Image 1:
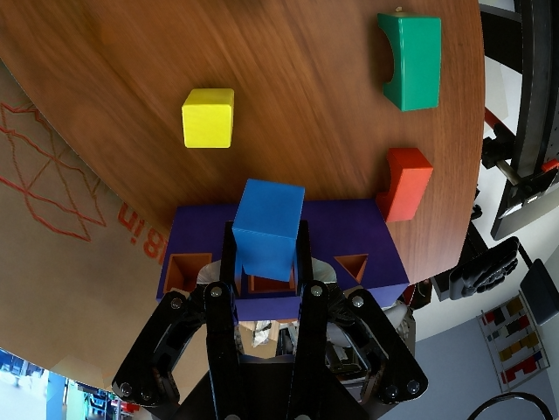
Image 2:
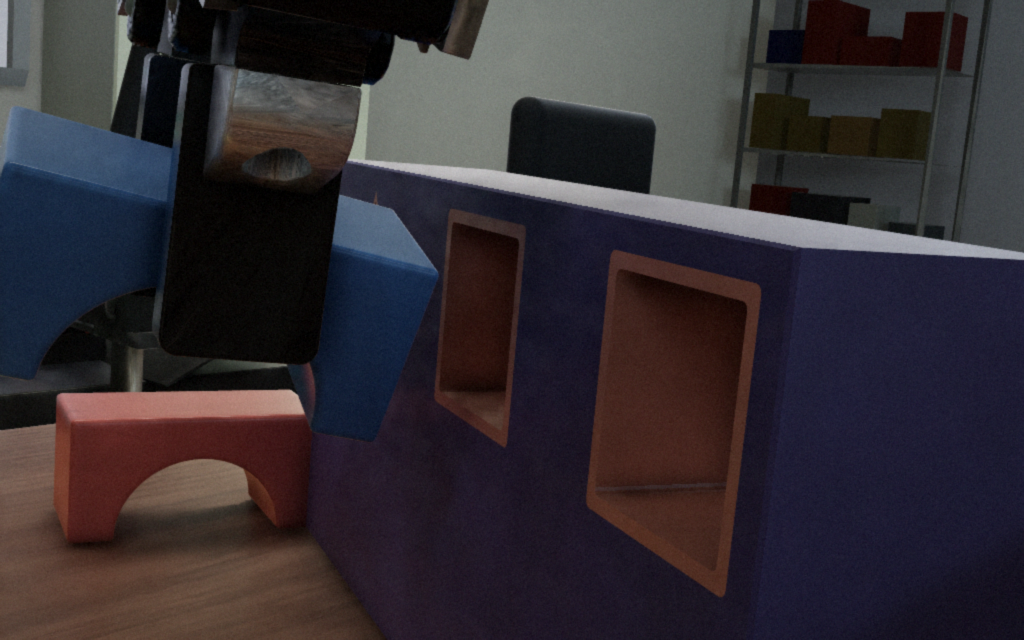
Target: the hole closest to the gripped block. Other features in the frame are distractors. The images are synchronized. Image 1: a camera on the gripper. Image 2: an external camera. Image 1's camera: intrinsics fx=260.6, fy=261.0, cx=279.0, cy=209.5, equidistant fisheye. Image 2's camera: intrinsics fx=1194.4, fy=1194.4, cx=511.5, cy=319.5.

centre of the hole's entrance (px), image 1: (271, 270)
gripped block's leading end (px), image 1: (271, 257)
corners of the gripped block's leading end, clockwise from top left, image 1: (255, 234), (296, 241), (288, 282), (245, 274)
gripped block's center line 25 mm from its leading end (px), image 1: (270, 240)
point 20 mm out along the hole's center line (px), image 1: (271, 254)
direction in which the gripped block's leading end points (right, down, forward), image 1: [-0.01, 0.55, 0.84]
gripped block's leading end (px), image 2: (385, 322)
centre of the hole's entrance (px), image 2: (476, 320)
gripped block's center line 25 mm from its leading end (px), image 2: (232, 286)
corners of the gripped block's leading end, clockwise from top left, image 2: (395, 207), (442, 273), (375, 446), (337, 363)
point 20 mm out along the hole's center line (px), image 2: (358, 318)
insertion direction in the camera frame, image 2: [0.92, 0.02, 0.40]
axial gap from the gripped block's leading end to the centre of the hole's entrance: 16 mm
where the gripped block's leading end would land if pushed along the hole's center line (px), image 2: (475, 324)
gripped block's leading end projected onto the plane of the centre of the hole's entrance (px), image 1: (271, 270)

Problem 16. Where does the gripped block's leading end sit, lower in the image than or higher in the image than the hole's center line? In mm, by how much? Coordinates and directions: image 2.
1 mm lower

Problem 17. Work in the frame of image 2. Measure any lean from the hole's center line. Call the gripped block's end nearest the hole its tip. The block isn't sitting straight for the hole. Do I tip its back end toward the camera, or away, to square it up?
Away

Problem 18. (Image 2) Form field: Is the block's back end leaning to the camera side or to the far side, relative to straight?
The back end leans 3° to the camera side.

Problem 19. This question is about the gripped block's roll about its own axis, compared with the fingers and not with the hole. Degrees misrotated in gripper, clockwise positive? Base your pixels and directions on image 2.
+12°

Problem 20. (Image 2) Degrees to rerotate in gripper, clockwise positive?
-12°

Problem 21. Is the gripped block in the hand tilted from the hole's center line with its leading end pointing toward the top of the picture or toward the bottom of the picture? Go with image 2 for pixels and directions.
down

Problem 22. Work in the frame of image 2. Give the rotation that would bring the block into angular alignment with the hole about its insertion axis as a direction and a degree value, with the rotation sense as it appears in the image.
anticlockwise 15 deg

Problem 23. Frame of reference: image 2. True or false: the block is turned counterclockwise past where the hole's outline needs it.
False
